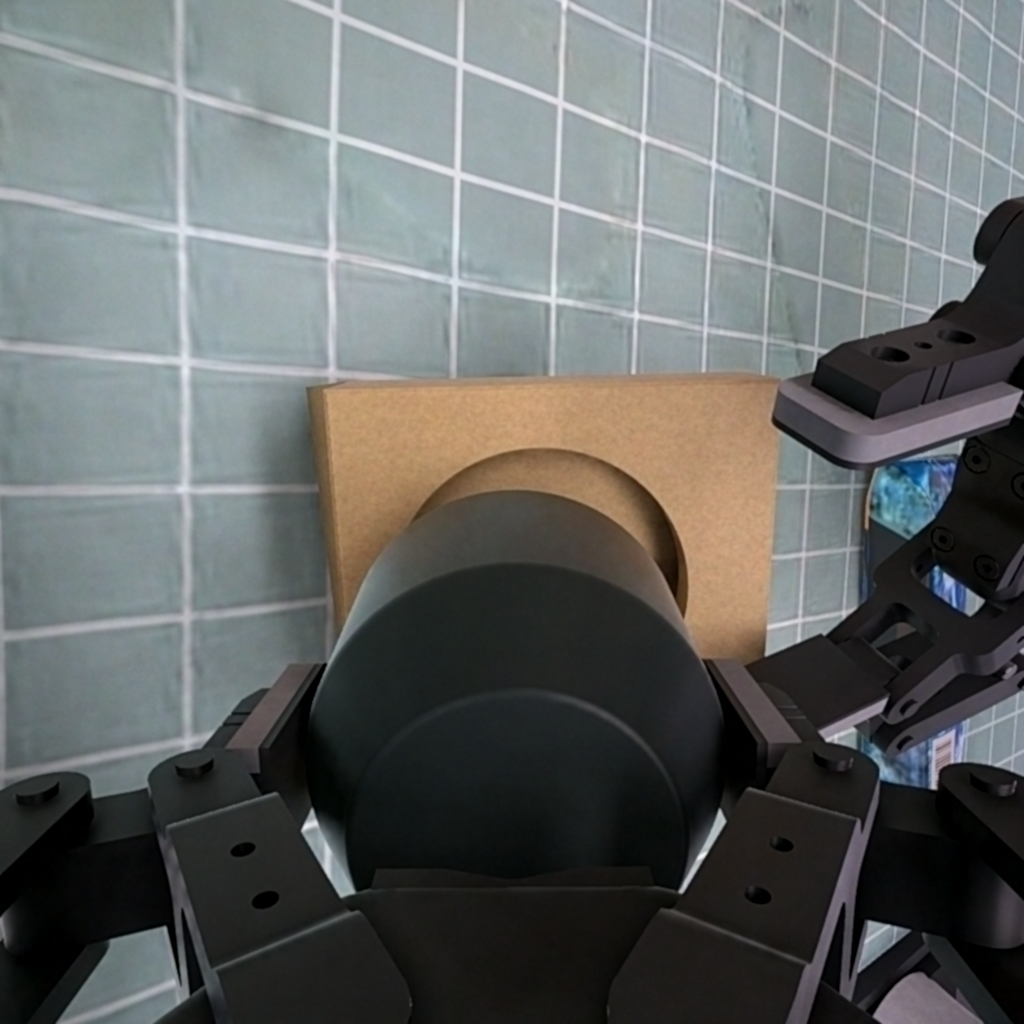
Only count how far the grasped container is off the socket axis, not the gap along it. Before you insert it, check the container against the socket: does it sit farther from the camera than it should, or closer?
Farther
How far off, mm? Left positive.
7 mm
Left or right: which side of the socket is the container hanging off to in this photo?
left
